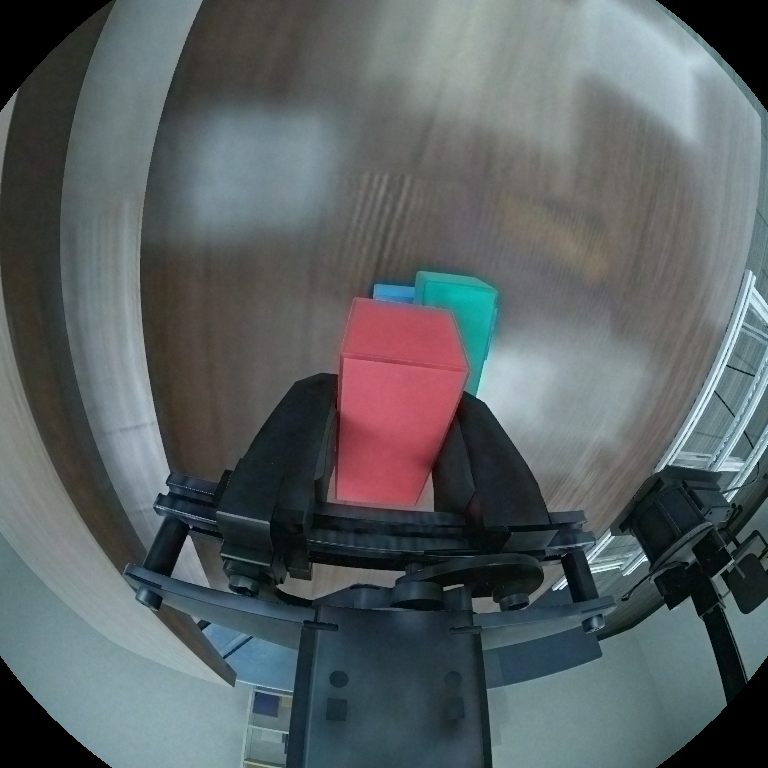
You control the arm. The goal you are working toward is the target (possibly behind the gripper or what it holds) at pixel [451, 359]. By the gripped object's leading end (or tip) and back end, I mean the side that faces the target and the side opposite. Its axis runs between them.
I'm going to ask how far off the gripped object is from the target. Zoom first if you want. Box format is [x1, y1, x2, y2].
[220, 130, 590, 500]
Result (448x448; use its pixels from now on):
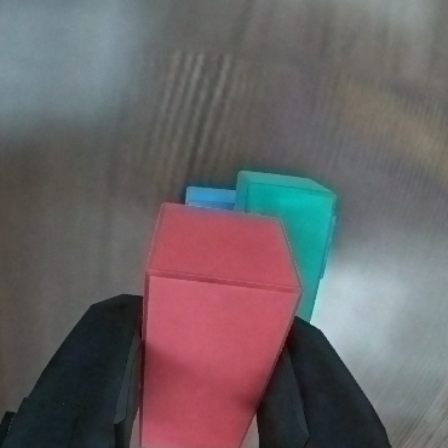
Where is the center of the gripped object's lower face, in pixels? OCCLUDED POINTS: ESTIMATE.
(204, 307)
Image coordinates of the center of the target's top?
(280, 277)
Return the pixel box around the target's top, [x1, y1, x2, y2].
[225, 181, 339, 355]
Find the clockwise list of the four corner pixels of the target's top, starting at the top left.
(248, 181), (339, 193), (303, 355), (225, 351)
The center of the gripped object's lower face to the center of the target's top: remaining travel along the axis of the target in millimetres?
20.2 mm
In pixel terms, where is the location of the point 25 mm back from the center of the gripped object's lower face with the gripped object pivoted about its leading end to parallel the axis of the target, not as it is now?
(208, 359)
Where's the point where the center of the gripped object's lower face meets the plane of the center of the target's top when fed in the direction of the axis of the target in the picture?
(202, 278)
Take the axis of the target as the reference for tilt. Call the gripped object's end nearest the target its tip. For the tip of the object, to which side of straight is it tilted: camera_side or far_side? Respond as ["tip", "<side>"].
["tip", "camera_side"]
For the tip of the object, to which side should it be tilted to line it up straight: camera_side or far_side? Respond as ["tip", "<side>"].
["tip", "far_side"]
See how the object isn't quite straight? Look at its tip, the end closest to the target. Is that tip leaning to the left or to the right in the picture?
Right
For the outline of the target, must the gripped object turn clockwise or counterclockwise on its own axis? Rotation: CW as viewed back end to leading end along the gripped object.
Counterclockwise
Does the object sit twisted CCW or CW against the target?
It sits twisted 2.9° CW.
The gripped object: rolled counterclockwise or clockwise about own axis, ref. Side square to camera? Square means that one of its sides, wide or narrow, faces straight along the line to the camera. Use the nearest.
Clockwise
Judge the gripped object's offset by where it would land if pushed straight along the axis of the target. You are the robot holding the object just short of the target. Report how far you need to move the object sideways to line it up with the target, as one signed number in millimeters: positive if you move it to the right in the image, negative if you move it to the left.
+24.7 mm
